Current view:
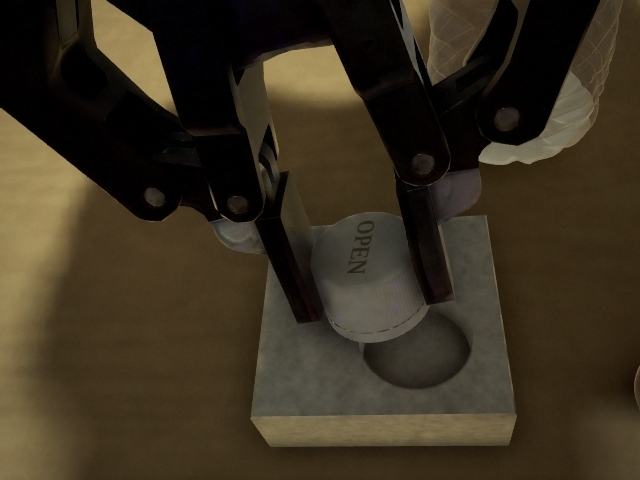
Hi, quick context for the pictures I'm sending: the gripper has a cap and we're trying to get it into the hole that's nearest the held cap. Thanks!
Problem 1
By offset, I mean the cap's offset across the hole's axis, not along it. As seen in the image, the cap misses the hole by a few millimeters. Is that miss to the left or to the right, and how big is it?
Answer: To the left, 9 mm
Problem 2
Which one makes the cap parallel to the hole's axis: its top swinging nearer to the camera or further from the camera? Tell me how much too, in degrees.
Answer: Nearer, 12 deg
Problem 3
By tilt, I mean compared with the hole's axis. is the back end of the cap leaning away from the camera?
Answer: yes
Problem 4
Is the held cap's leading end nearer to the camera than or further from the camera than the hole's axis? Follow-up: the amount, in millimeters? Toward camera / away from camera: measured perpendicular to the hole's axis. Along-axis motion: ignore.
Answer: Further, 11 mm
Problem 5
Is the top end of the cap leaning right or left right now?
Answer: Left
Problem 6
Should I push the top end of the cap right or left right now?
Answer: Right
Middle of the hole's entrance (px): x=414, y=335
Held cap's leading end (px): x=378, y=299
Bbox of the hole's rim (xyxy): [358, 287, 473, 388]
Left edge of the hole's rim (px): x=358, y=340
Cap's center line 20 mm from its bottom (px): x=361, y=250
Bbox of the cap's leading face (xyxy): [326, 260, 432, 342]
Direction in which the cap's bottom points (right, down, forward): [0.28, 0.72, 0.63]
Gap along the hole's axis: 4 mm
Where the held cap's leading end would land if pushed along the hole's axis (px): x=379, y=306
